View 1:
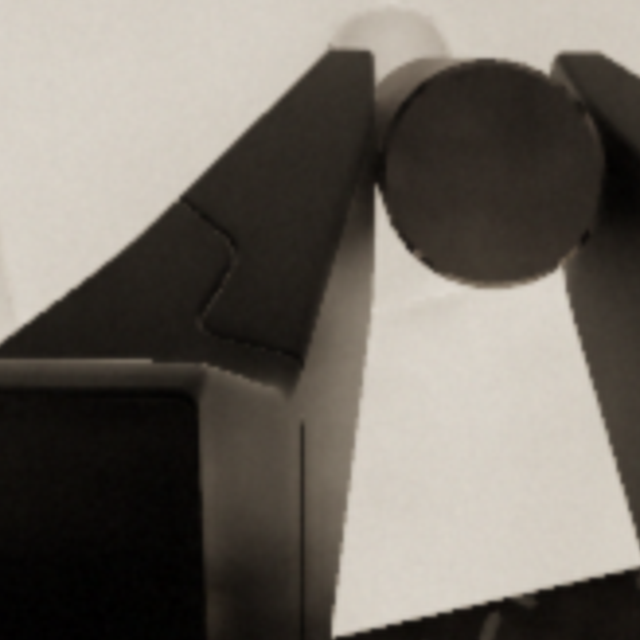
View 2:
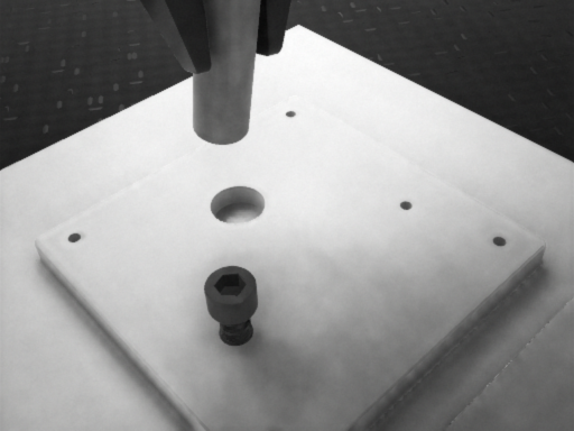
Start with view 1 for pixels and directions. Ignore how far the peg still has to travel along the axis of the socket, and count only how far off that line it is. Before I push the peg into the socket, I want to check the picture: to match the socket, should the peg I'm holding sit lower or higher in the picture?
higher
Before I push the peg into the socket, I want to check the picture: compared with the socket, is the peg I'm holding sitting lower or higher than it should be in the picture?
lower
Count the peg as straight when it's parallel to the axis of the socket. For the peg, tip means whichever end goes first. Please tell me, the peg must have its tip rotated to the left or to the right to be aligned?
To the left.
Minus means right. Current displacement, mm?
-2 mm
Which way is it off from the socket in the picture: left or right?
Right
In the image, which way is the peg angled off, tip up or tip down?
Tip down
